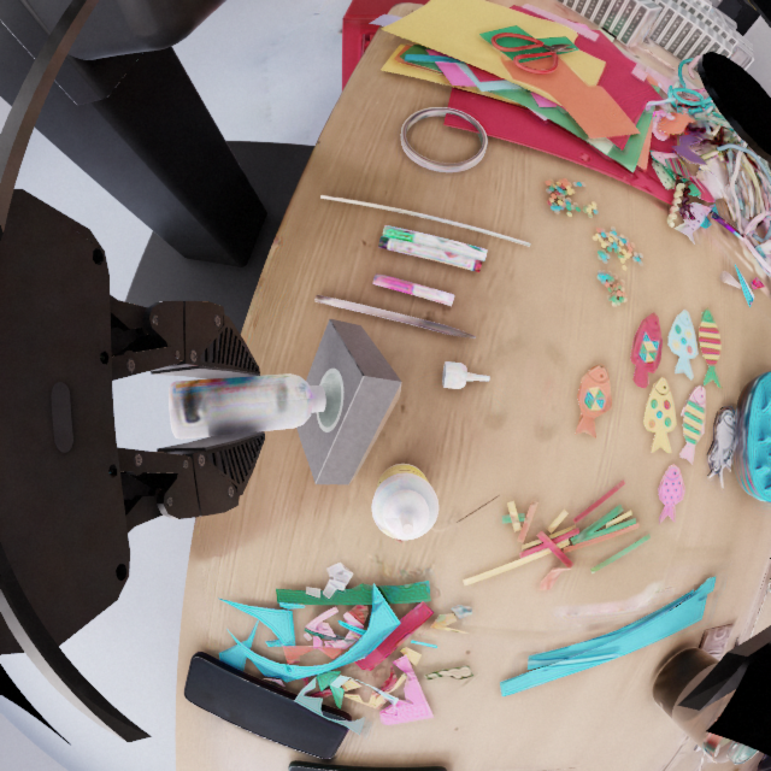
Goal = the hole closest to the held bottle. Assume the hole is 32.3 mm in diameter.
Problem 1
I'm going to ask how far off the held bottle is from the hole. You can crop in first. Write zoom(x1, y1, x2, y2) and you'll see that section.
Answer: zoom(70, 270, 380, 580)
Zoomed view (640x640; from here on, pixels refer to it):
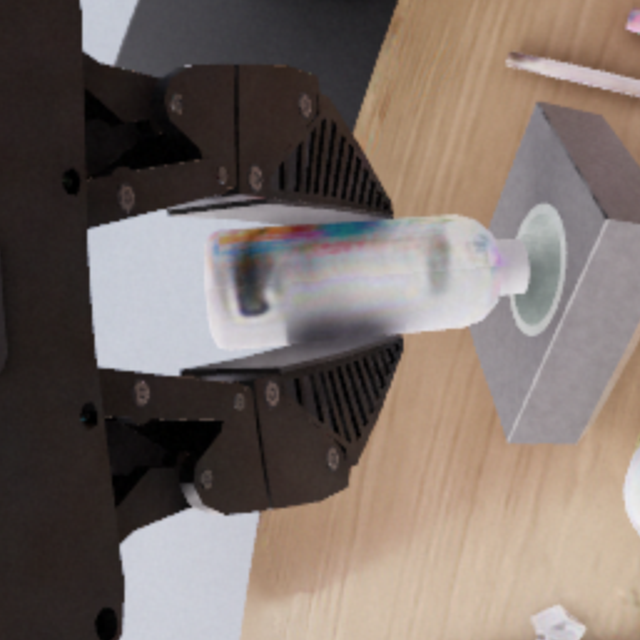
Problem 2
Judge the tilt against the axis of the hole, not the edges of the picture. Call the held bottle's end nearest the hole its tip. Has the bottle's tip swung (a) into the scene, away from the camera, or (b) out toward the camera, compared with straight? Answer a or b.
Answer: b
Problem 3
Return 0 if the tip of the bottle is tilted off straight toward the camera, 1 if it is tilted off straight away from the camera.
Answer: 0
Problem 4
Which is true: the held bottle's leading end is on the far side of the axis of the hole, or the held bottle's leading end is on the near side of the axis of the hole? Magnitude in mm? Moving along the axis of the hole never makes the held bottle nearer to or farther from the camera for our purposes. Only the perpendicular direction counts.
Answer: 2 mm to the near side
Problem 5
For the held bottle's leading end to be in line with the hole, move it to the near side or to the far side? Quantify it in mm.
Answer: 2 mm to the far side
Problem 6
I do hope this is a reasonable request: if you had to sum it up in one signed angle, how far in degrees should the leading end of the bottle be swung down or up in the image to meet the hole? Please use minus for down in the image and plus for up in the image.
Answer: -11°
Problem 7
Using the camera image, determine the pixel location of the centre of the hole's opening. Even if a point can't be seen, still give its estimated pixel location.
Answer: (535,269)
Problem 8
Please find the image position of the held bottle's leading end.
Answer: (520,265)
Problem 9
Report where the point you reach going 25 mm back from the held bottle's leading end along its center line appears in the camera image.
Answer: (434,273)
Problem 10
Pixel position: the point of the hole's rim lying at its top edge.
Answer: (542,213)
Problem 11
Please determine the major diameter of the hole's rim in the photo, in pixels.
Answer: 112
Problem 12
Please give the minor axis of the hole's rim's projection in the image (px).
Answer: 46
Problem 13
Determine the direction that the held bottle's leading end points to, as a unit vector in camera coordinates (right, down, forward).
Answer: [0.88, -0.07, 0.47]
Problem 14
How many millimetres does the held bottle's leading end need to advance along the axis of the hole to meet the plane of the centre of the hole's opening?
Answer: 6 mm
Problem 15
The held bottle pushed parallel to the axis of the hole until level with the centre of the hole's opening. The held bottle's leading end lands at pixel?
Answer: (538,268)
